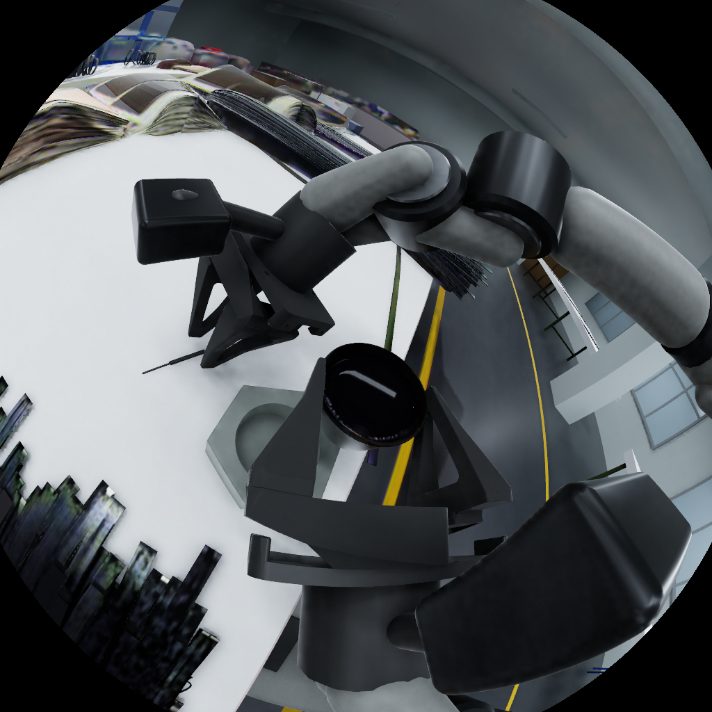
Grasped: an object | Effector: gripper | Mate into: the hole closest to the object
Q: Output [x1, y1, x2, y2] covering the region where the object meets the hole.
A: [190, 280, 490, 580]
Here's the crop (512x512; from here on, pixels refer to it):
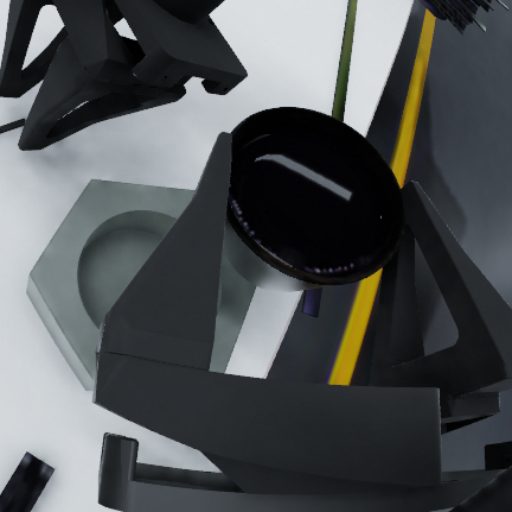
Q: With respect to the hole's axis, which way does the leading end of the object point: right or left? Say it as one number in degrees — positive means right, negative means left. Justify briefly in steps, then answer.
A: Leading end at (275, 239)
30 mm back along its center line: (306, 201)
If it were straight, that would be at (319, 209)
The difference has a component of 13.0 px left
At about 2.56 px/mm, that's 13.0 / 2.56 = 5.1 mm
Its tail end leans asin(5.1 / 30) = 10° that way, so its leading end points right
Answer: 10
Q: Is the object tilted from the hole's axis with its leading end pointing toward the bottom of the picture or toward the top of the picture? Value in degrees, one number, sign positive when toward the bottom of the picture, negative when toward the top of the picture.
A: 4
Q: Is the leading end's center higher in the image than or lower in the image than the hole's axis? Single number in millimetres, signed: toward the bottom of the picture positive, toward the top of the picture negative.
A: -13.9
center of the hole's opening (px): (152, 280)
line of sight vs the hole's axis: 22 degrees
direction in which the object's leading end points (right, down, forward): [-0.36, 0.61, 0.71]
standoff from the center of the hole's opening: 36.5 mm
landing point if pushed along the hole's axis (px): (234, 266)
